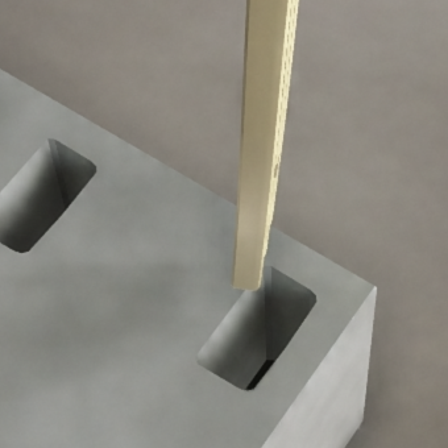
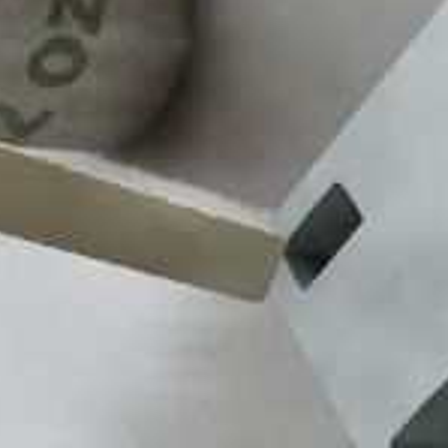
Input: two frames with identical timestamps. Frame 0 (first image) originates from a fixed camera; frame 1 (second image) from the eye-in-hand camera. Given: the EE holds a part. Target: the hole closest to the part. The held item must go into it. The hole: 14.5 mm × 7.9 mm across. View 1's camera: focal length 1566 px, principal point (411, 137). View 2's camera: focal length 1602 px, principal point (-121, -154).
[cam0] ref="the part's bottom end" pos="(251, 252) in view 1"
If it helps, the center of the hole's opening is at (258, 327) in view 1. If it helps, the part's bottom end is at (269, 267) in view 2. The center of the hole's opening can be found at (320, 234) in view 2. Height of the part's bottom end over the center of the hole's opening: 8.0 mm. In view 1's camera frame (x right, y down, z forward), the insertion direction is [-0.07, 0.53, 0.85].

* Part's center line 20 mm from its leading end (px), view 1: (260, 173)
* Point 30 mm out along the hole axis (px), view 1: (253, 195)
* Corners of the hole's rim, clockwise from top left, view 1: (265, 262), (322, 296), (250, 396), (192, 360)
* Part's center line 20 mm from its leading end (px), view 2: (146, 231)
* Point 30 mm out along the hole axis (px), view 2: (142, 200)
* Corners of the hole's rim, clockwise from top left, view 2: (337, 176), (365, 219), (303, 293), (278, 249)
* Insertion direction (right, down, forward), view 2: [0.87, 0.25, 0.43]
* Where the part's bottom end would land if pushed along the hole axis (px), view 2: (315, 275)
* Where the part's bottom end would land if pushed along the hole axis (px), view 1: (253, 285)
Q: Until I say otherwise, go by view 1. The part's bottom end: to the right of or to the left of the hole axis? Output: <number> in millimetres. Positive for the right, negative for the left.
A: -0.4
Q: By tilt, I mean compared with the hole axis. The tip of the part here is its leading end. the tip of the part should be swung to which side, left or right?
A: right
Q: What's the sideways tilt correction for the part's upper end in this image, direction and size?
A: Left, 3°
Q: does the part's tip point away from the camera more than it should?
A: yes
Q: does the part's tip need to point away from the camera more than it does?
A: no
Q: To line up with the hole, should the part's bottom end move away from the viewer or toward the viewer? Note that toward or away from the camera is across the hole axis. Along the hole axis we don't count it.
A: Toward
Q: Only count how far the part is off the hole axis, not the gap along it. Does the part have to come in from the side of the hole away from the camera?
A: Yes
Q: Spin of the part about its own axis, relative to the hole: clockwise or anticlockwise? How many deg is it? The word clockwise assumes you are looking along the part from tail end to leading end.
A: 25° anticlockwise
